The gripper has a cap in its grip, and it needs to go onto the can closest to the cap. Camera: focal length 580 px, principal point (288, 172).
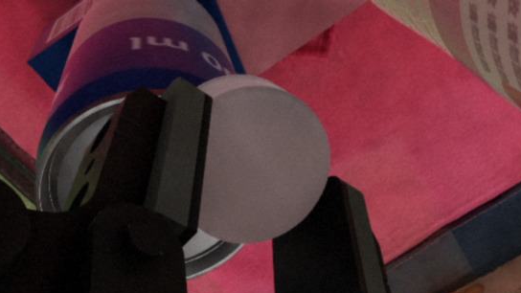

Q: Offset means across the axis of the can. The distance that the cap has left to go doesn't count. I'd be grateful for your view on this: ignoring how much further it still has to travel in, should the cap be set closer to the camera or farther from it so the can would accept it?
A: farther

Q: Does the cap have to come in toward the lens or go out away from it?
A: out

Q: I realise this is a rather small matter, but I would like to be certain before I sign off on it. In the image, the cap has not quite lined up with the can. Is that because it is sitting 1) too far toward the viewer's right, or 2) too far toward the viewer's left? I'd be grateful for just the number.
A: 1

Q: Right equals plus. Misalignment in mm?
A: 19.0 mm

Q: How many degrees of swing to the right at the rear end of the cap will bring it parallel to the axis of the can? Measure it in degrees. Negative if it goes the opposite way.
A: -9

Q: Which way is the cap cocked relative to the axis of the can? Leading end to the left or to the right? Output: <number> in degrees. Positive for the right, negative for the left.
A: -9

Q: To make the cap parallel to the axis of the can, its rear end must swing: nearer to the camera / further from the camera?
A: Further

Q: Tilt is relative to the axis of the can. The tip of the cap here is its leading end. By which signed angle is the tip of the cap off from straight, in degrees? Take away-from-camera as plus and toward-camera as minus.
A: +10°

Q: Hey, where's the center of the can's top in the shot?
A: (156, 193)

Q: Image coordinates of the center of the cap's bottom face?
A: (236, 149)

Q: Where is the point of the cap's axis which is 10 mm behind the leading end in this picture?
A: (249, 162)

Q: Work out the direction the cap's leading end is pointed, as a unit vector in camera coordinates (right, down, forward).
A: [-0.35, -0.31, 0.88]

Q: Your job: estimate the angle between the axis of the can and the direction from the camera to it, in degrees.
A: 32

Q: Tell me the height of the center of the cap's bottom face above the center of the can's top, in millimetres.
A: 5.7

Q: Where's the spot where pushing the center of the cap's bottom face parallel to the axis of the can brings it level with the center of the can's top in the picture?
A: (233, 137)

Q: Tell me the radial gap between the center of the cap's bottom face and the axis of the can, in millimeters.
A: 22.2
